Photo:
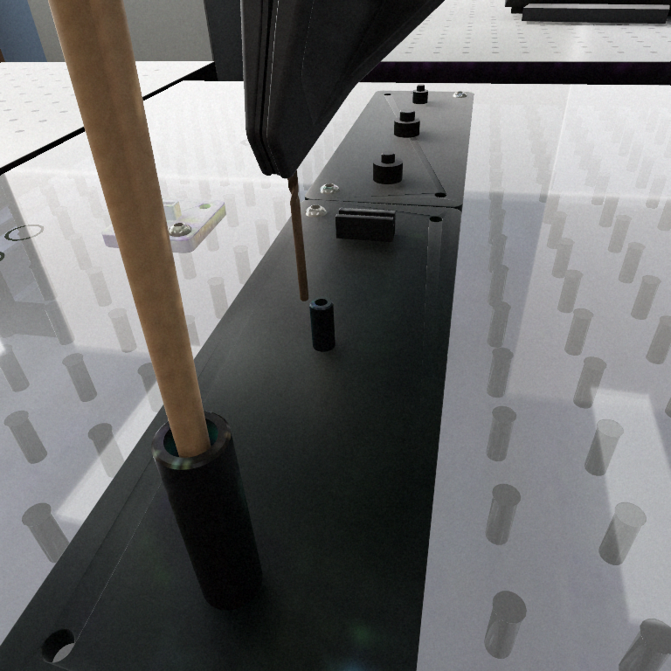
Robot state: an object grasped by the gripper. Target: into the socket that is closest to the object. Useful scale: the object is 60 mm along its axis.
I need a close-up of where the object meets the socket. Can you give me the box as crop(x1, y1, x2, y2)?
crop(230, 170, 390, 330)
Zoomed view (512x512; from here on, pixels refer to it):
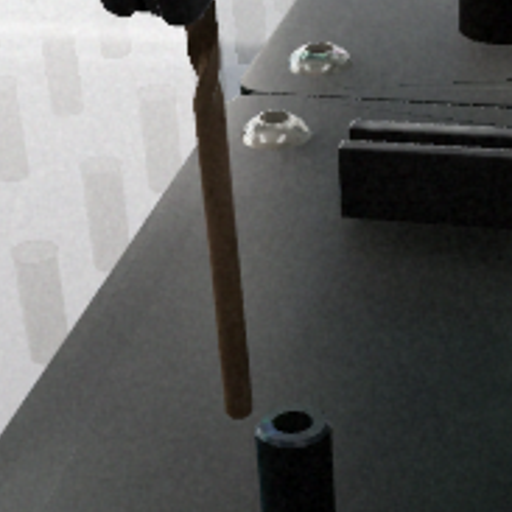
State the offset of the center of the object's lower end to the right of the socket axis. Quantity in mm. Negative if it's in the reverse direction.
-4
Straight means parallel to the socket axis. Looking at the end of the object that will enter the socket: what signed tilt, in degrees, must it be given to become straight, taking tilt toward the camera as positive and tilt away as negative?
7°
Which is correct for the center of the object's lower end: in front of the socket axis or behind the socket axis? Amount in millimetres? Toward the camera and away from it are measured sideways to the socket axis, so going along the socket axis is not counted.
In front, 2 mm
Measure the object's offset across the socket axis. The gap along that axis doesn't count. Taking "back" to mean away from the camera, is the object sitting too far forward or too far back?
too far forward
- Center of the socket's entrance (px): (292, 422)
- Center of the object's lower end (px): (239, 411)
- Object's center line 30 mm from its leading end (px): (207, 84)
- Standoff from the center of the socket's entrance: 3 mm
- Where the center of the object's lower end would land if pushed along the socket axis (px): (241, 437)
